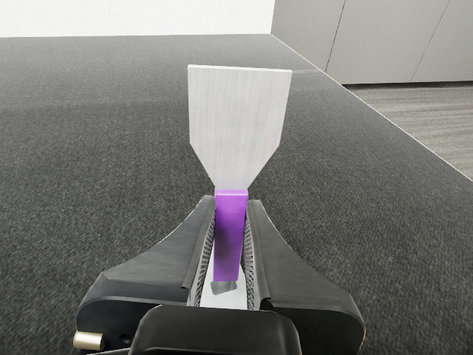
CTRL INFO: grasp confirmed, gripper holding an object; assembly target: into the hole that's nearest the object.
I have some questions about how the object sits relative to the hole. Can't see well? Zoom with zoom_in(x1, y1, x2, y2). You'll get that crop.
zoom_in(160, 210, 280, 330)
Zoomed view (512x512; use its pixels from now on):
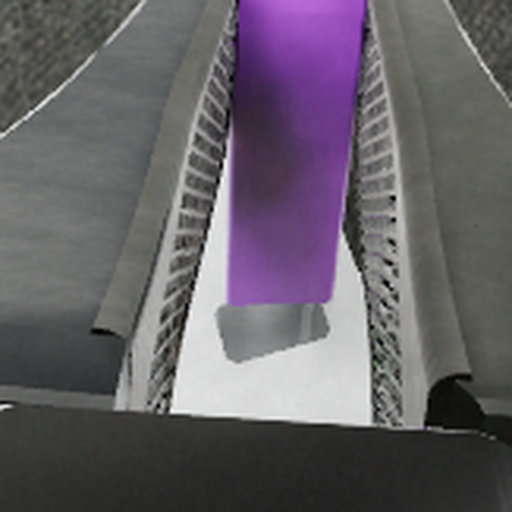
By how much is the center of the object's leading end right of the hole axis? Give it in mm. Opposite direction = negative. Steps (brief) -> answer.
Bottom at (277, 281), hole at (272, 321)
Gap along the axis ≈ 10.8 mm
Pushed straight in, it lands at (274, 323)
Its miss has a component of 2.4 px right
Scale that way ≈ 7.37 px/mm
Offset = 2.4 / 7.37 = 0.3 mm
=> 0.3
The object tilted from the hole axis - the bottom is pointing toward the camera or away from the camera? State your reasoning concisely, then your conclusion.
If it were straight, the object would be seen about 30° from end-on
It's seen about 35° from end-on
Its rear end leans 35 - 30 = 5° away from the camera, so its bottom points toward the camera
=> toward
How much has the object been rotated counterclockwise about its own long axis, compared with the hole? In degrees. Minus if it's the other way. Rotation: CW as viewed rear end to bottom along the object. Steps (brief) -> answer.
Across its bottom, its midline runs from (223, 282) to (331, 280)
Matched to the hole, that would run from (225, 294) to (328, 268)
So it's rolled about 15° clockwise
=> -15
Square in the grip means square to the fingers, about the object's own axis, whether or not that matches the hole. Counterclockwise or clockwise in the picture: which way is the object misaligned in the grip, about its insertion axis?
counterclockwise
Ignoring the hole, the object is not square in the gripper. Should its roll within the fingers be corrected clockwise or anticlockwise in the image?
Clockwise
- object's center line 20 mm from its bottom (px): (285, 181)
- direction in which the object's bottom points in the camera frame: [-0.07, 0.80, 0.59]
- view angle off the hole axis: 28 degrees
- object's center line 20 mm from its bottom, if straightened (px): (285, 192)
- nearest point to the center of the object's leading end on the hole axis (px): (275, 279)
